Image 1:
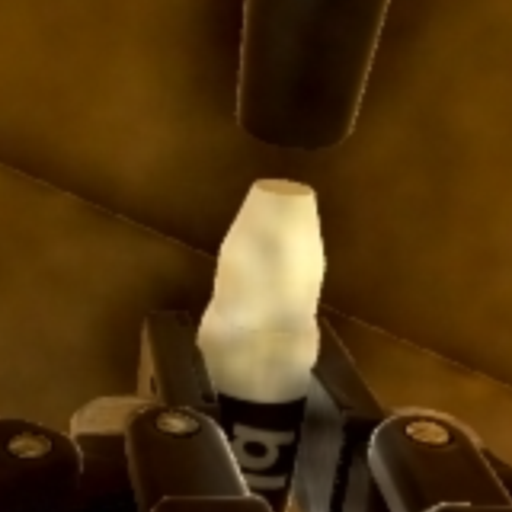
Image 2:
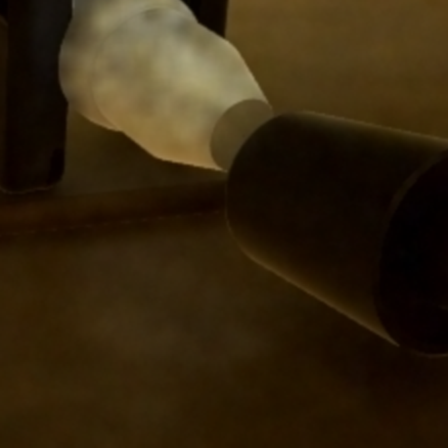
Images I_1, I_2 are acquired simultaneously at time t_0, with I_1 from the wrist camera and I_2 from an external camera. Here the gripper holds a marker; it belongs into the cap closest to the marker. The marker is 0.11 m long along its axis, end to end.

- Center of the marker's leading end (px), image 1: (283, 187)
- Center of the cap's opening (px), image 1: (293, 124)
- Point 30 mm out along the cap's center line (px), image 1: (260, 309)
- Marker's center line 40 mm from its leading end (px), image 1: (240, 443)
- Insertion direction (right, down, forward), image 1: [0.03, -0.84, -0.54]
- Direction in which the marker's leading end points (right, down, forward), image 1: [0.08, -0.93, -0.37]
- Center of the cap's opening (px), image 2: (288, 188)
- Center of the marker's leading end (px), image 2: (243, 135)
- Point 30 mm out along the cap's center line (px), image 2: (123, 124)
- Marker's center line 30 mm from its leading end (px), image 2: (99, 34)
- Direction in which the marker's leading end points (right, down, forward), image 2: [0.51, 0.33, -0.79]
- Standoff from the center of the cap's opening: 7.9 mm
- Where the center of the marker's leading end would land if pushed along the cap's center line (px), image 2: (292, 152)
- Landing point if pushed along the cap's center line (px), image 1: (293, 134)

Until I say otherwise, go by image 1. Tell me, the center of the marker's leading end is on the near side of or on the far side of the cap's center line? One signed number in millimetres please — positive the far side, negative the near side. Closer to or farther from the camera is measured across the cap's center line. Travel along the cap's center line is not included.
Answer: -3.4

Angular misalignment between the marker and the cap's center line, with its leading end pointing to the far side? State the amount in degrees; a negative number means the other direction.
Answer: 11

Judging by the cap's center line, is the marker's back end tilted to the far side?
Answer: No
